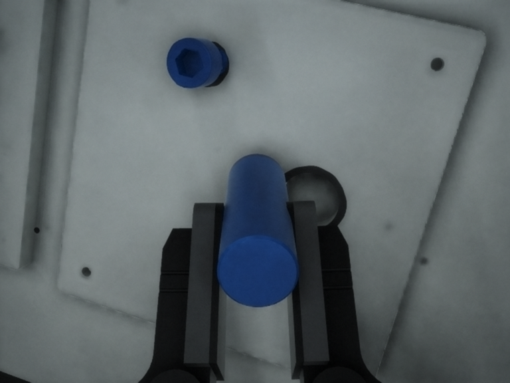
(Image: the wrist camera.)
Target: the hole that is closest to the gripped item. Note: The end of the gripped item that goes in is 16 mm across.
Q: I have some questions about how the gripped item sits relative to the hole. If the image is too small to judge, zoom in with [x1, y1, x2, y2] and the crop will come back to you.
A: [120, 60, 400, 340]
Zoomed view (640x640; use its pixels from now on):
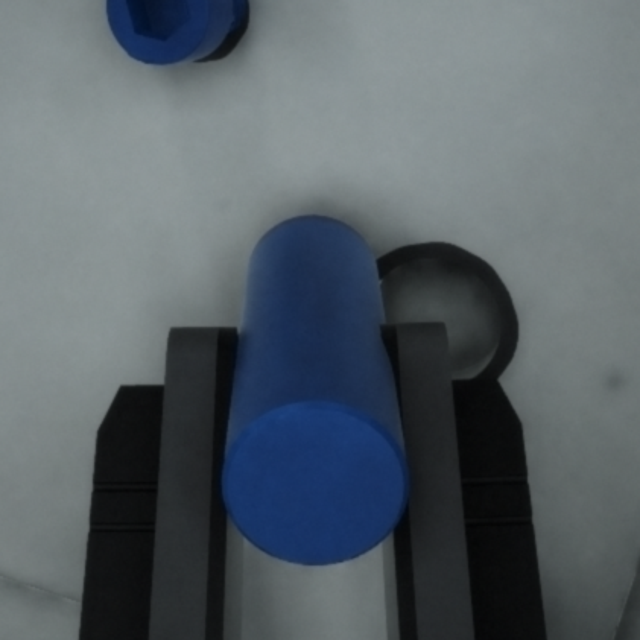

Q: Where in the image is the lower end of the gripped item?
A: (312, 275)

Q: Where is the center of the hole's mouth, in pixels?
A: (431, 325)

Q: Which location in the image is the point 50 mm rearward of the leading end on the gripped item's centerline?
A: (312, 486)

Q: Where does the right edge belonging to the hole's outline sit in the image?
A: (501, 329)

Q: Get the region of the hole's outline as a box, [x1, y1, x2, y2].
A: [365, 258, 500, 390]

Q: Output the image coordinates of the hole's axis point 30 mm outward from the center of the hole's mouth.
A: (391, 397)

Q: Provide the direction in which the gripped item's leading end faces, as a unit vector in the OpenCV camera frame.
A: [0.00, -0.38, 0.93]

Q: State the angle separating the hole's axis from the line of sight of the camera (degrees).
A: 17 degrees

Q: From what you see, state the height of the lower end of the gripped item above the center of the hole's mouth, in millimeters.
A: 8.4 mm

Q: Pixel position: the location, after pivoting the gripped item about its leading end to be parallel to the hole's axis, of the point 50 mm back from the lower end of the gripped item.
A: (174, 404)

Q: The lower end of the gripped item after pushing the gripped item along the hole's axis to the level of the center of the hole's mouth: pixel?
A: (327, 261)

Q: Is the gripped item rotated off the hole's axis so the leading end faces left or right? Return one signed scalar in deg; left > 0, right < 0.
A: 13

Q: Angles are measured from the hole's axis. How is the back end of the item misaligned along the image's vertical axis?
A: Tilted down

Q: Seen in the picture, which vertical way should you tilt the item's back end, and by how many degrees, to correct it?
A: Up, 8°

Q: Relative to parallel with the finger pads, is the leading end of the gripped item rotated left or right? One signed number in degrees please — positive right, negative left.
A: 0

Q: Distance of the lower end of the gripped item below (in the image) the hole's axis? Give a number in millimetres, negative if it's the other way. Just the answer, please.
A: -7.6
